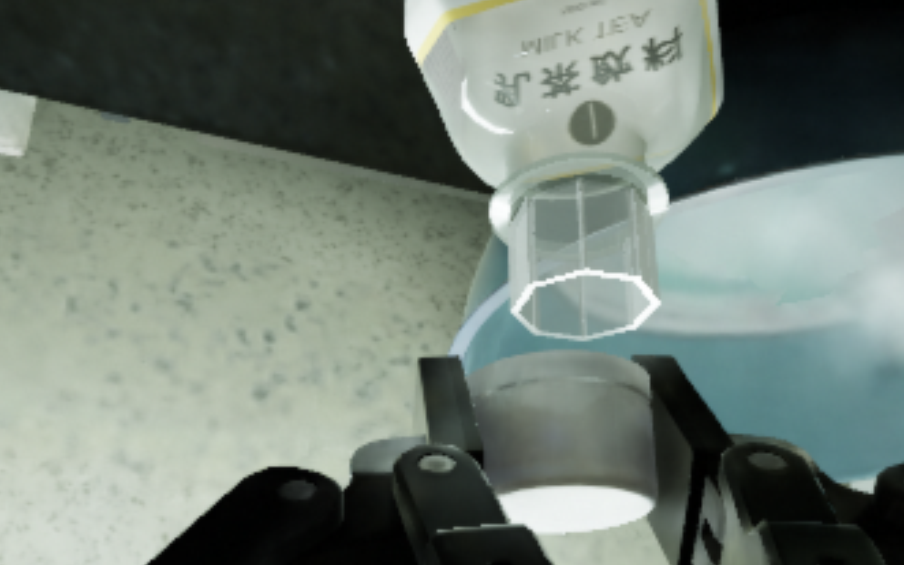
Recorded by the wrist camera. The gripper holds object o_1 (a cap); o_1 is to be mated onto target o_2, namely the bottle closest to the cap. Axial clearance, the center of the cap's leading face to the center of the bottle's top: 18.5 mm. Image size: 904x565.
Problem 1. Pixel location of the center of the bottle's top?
x=584, y=308
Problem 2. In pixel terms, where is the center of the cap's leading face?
x=552, y=385
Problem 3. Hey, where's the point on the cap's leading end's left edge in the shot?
x=457, y=392
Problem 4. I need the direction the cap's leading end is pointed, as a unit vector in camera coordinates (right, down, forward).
[-0.01, -0.95, 0.32]
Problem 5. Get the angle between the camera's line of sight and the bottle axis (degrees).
61
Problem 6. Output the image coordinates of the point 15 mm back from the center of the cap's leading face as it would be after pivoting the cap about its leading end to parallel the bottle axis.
x=555, y=469
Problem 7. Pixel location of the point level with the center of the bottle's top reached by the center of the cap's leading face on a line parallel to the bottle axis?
x=548, y=289
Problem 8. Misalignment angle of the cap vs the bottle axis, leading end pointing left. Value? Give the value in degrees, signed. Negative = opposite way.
1
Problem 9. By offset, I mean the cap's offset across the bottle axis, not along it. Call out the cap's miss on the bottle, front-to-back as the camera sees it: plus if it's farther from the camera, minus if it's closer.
-7.4 mm
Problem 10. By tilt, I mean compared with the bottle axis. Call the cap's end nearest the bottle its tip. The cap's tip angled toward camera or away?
toward
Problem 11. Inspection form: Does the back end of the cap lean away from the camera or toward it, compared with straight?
The back end leans 4° away from the camera.
